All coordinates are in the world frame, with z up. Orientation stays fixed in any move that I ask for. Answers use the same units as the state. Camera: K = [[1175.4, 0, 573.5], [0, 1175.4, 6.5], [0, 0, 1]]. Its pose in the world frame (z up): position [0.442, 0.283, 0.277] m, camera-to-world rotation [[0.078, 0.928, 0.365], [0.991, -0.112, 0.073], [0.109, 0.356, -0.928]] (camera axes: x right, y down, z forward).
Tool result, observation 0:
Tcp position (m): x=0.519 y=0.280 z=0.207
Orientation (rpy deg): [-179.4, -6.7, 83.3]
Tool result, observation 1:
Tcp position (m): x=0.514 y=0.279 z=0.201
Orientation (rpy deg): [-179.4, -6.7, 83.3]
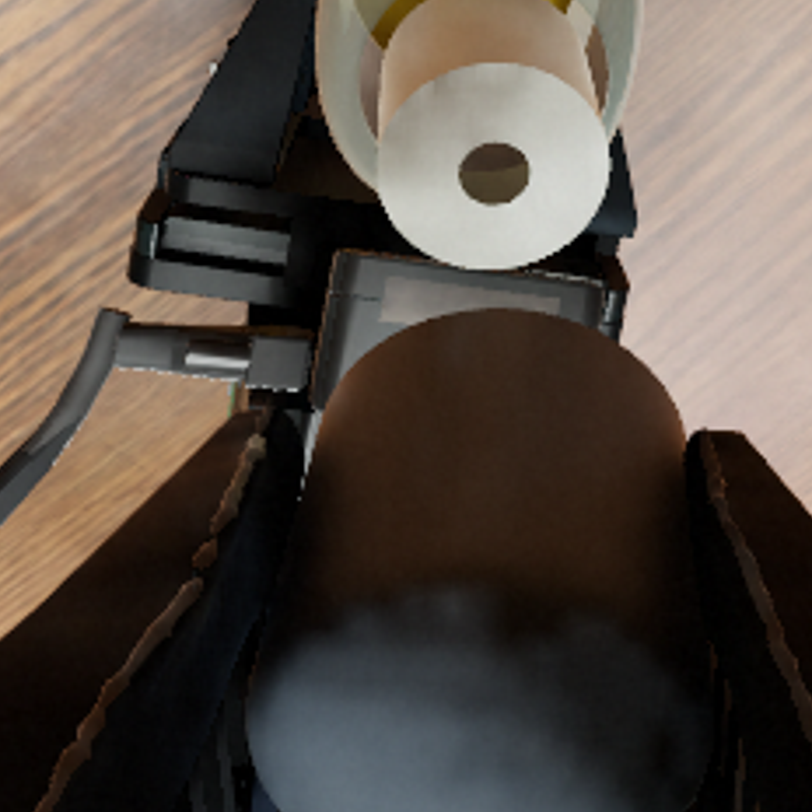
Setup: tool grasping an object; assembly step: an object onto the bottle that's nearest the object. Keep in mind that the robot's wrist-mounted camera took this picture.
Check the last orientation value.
[-179.4, -6.7, 83.3]
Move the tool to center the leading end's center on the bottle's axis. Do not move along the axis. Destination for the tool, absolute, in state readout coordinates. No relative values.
x=0.505 y=0.281 z=0.201
